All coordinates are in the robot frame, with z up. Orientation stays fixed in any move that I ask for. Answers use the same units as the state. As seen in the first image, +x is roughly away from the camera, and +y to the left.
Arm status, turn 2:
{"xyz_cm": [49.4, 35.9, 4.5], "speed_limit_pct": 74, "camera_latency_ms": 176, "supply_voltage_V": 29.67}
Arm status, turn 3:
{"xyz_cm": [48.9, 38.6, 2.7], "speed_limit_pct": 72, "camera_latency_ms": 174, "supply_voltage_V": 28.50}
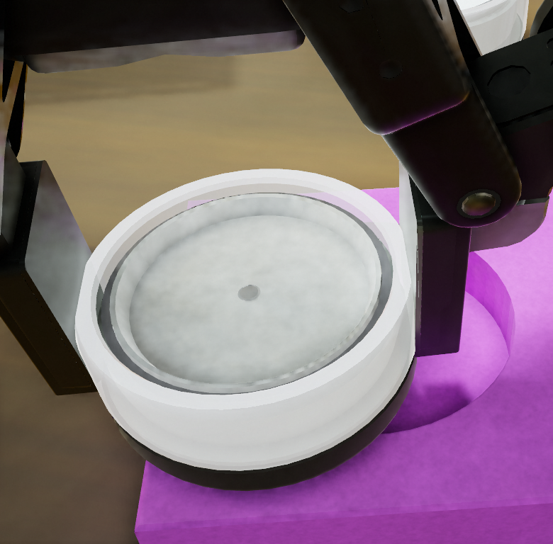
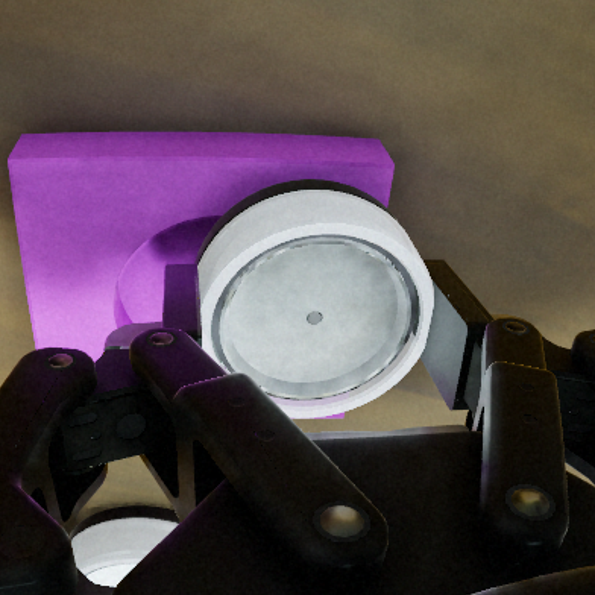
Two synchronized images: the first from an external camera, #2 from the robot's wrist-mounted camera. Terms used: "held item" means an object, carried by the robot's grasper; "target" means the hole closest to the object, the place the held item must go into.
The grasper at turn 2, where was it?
[49.4, 35.9, 4.5]

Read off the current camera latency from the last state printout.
174 ms

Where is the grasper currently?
[48.9, 38.6, 2.7]

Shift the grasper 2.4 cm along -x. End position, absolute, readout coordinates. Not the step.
[46.5, 38.6, 2.7]
